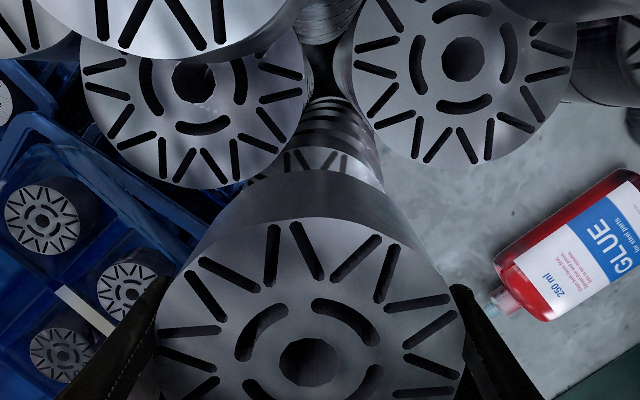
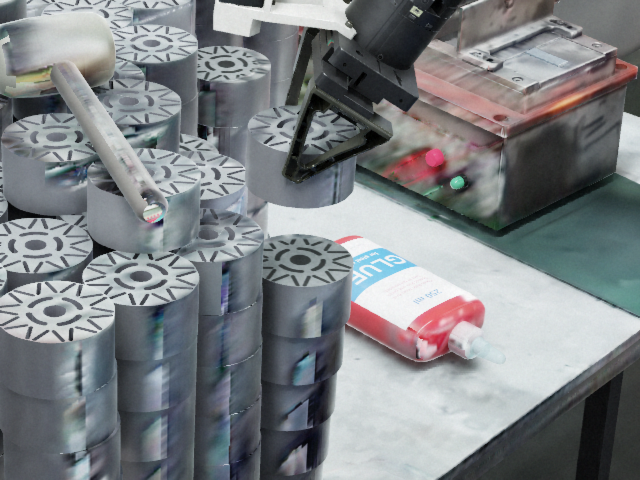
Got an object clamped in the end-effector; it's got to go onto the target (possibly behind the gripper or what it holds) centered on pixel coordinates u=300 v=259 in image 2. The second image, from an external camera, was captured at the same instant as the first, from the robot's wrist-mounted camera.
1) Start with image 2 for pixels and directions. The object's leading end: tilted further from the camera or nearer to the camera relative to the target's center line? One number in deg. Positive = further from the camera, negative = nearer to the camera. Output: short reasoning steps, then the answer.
If it were straight, the object would be seen about 62° from end-on
It's seen about 63° from end-on
Its back end leans 63 - 62 = 1° further from the camera, so its leading end points nearer to the camera
Answer: -1
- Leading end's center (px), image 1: (312, 277)
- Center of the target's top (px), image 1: (312, 223)
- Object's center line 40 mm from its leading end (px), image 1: (309, 361)
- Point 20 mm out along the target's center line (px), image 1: (312, 239)
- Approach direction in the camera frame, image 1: [0.00, -0.30, 0.95]
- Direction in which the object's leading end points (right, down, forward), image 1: [0.00, -0.32, 0.95]
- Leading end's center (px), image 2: (299, 182)
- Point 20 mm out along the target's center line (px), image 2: (301, 234)
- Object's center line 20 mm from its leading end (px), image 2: (301, 156)
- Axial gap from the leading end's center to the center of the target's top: 60.3 mm
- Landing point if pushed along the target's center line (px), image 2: (295, 259)
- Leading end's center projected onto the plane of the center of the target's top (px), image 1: (314, 216)
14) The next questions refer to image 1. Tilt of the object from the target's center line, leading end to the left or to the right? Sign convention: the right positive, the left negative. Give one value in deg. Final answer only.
0
